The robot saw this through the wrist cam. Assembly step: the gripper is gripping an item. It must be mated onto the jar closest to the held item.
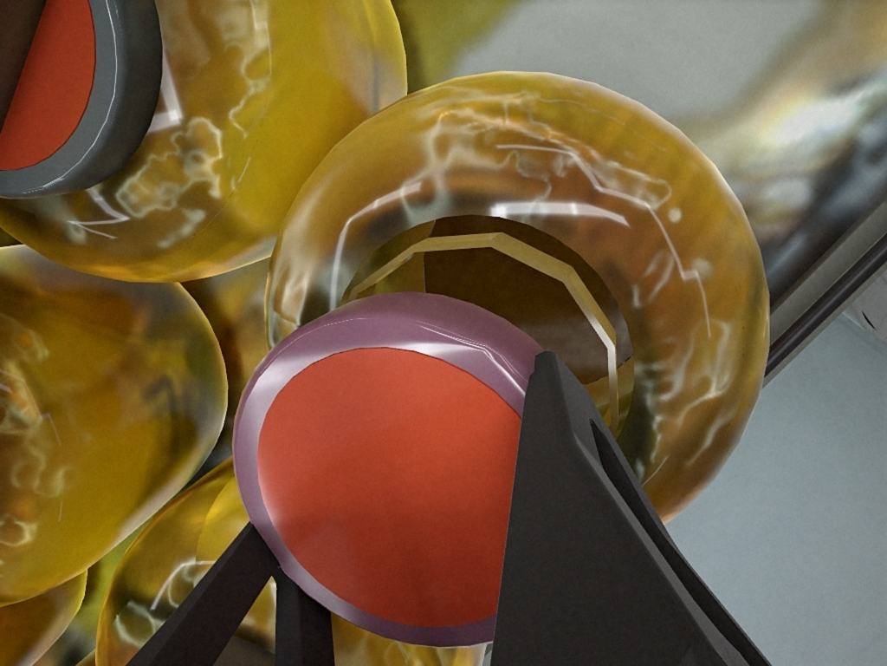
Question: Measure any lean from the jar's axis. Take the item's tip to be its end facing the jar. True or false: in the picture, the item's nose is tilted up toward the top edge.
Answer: True

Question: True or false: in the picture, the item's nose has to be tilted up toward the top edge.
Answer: False

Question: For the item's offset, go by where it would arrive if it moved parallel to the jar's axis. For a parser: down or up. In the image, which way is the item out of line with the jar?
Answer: down

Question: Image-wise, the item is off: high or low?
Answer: Low

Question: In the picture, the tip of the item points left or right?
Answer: right

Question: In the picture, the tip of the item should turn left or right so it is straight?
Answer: left

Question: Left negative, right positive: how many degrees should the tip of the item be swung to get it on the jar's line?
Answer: -2.0°

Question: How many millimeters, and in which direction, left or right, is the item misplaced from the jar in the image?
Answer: 7.8 mm, left

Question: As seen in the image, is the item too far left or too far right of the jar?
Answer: Too far left

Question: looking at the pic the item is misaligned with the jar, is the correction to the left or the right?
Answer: to the right
